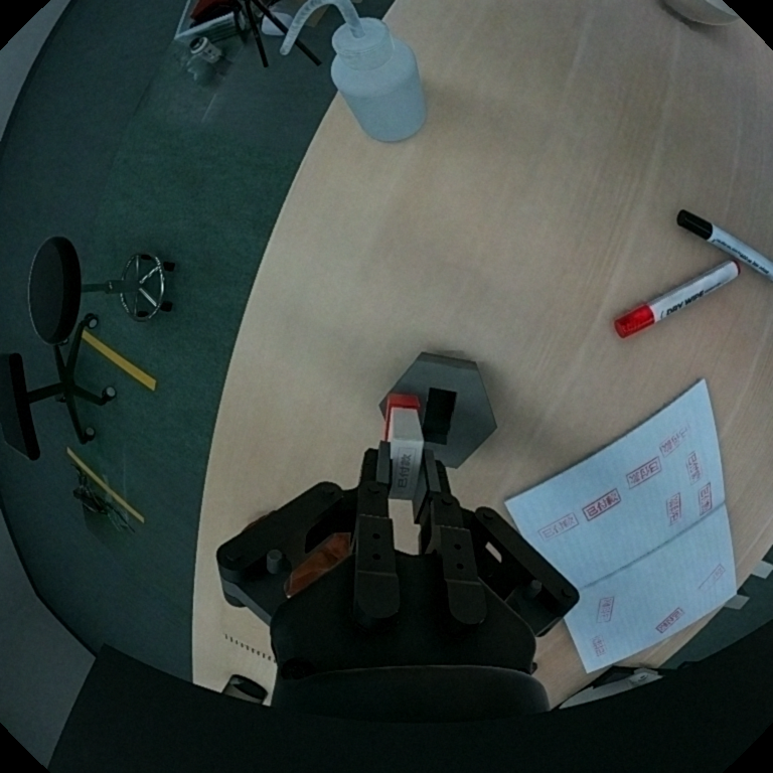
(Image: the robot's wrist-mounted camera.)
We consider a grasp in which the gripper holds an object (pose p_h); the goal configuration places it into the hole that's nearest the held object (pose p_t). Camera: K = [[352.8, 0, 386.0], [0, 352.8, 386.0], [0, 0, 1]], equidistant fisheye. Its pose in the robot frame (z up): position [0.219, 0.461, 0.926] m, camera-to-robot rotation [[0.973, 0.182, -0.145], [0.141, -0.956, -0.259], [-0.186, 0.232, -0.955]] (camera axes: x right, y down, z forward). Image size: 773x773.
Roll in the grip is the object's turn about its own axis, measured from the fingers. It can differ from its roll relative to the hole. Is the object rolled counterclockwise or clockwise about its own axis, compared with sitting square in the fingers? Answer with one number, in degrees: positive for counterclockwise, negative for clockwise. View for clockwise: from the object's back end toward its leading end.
+6

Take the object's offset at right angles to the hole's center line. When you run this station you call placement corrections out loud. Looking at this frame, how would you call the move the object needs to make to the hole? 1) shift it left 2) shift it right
2

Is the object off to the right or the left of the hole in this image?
The left

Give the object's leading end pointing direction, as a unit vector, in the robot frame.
[-0.19, 0.01, -0.98]

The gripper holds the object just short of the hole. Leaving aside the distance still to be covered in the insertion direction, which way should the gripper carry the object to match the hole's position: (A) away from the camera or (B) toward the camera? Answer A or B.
B

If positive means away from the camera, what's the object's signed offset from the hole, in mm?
+6.8 mm

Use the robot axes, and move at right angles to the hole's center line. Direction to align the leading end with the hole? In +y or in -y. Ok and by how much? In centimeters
0.42 cm +y

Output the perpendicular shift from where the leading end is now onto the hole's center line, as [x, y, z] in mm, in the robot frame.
[24.3, 4.2, 0.0]

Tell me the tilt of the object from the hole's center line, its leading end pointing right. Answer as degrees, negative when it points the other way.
-11

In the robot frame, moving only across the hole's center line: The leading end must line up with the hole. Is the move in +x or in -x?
+x
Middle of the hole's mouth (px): (438, 416)
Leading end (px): (399, 422)
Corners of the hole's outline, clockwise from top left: (429, 386), (457, 392), (446, 445), (419, 440)
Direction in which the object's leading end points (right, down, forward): [0.00, -0.27, 0.96]
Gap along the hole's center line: 1.29 cm
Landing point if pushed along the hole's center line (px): (402, 415)
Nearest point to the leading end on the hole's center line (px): (437, 423)
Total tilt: 11°
